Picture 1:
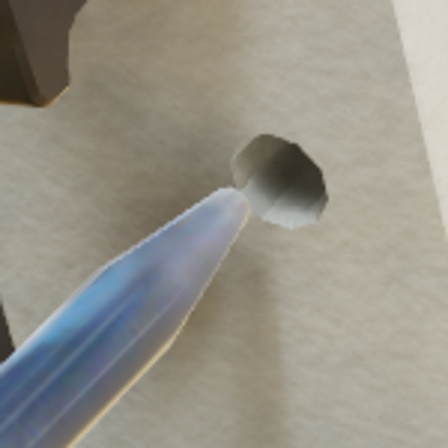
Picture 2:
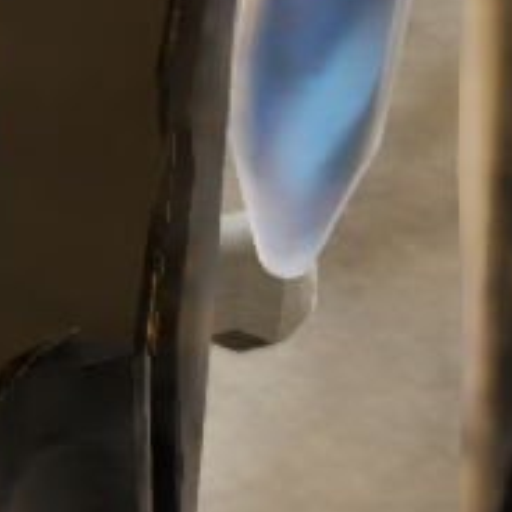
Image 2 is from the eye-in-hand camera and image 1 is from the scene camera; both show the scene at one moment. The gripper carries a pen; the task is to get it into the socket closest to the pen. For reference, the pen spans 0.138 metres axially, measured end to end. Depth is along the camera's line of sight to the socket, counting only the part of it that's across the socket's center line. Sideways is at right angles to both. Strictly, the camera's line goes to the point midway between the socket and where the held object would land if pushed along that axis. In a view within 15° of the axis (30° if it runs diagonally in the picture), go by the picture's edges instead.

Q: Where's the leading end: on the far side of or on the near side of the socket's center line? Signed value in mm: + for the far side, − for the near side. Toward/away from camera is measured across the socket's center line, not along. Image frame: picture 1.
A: 2

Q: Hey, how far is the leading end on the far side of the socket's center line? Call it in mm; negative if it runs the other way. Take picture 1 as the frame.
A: 2

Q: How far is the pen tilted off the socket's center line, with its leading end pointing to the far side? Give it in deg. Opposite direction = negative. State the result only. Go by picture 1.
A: 0

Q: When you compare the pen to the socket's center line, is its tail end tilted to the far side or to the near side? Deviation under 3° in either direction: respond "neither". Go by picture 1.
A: neither

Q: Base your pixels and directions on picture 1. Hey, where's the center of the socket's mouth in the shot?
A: (278, 181)

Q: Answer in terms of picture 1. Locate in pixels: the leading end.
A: (233, 204)

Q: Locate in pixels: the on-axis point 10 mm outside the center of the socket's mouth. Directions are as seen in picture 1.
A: (230, 233)

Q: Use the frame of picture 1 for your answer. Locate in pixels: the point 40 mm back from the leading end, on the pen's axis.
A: (26, 425)

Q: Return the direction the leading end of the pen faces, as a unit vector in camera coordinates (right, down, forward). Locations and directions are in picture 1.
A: [0.43, -0.54, 0.72]

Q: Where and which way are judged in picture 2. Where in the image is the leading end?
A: (287, 252)

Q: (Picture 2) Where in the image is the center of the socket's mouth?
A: (242, 280)

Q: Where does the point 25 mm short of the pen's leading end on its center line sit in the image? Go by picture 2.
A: (304, 75)

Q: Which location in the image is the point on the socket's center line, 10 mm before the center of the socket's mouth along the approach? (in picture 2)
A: (248, 217)

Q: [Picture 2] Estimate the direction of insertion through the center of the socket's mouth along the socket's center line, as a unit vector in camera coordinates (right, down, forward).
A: [-0.06, 0.59, 0.80]

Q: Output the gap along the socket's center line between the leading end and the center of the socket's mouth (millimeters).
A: 4 mm

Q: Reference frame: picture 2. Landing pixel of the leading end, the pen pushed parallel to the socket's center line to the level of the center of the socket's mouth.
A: (284, 279)

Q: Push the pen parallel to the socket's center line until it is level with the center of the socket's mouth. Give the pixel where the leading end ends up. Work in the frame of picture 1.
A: (254, 182)
